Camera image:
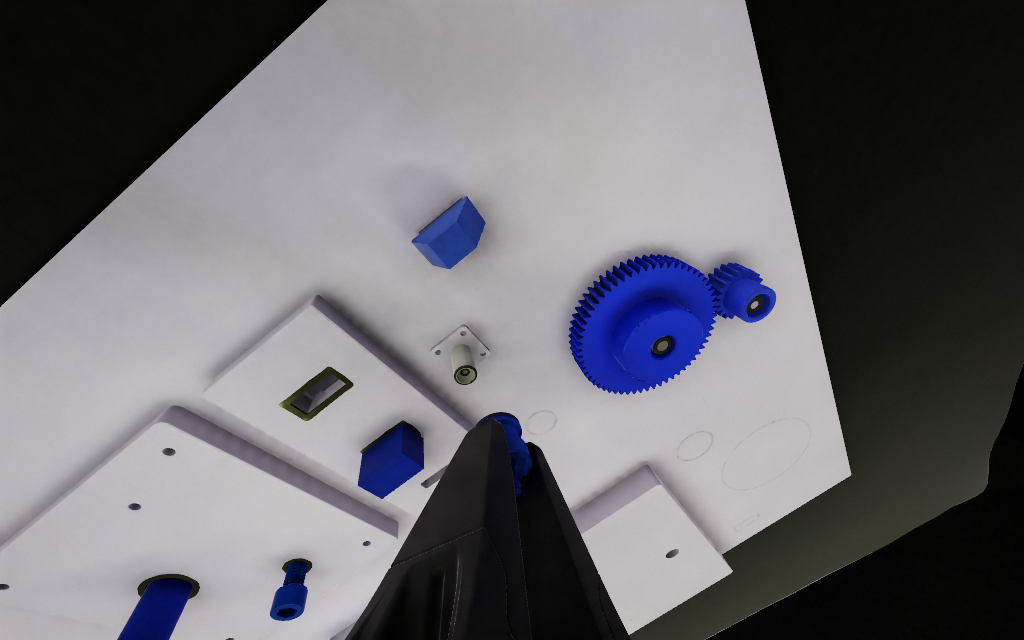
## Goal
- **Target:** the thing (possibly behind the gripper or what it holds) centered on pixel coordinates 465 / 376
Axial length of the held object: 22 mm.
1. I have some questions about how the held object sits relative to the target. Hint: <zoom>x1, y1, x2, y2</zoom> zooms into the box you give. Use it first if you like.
<zoom>410, 360, 590, 540</zoom>
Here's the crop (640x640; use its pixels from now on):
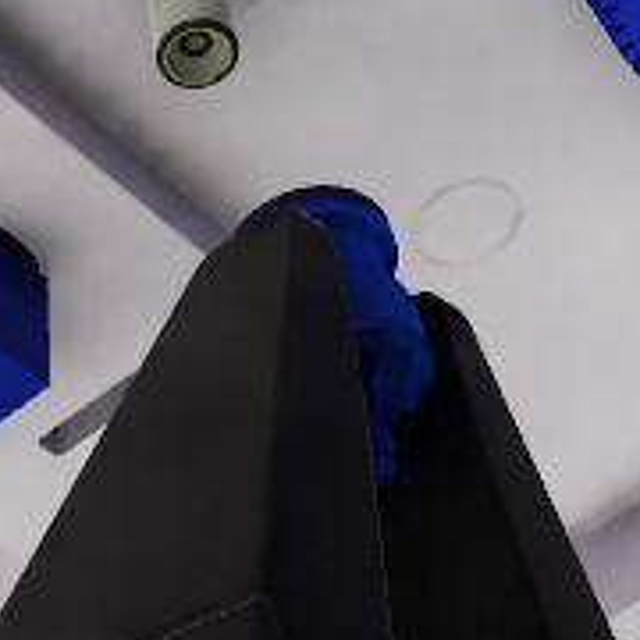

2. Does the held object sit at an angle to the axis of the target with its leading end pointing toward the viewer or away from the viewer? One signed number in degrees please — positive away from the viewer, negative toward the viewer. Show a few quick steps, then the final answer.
Leading end at [307, 246]
20 mm back along its center line: [367, 444]
If it were straight, that would be at [360, 445]
The difference has a component of 1.0 px away from the viewer
At about 9.01 px/mm, that's 1.0 / 9.01 = 0.1 mm
Its back end leans asin(0.1 / 20) = 0° that way
Answer: 0

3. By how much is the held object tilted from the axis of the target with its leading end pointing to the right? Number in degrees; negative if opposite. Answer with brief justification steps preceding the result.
Leading end at [307, 246]
20 mm back along its center line: [367, 444]
If it were straight, that would be at [360, 445]
The difference has a component of 7.4 px to the right
At about 13.98 px/mm, that's 7.4 / 13.98 = 0.5 mm
Its back end leans asin(0.5 / 20) = 1° that way, so its leading end points to the left
Answer: -1

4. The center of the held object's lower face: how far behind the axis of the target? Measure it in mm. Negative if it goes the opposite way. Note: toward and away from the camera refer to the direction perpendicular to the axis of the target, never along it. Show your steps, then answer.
Leading end at [307, 246], target at [198, 57]
Gap along the axis ≈ 25.6 mm
Pushed straight on, it lands at [259, 66]
Its miss has a component of 24.1 px away from the viewer
Scale that way ≈ 7.95 px/mm
Offset = 24.1 / 7.95 = 3.0 mm
Answer: +3.0
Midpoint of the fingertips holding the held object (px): [313, 274]
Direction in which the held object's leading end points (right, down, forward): [-0.25, -0.46, 0.85]
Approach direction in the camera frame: [-0.23, -0.46, 0.86]
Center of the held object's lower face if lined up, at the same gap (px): [235, 239]
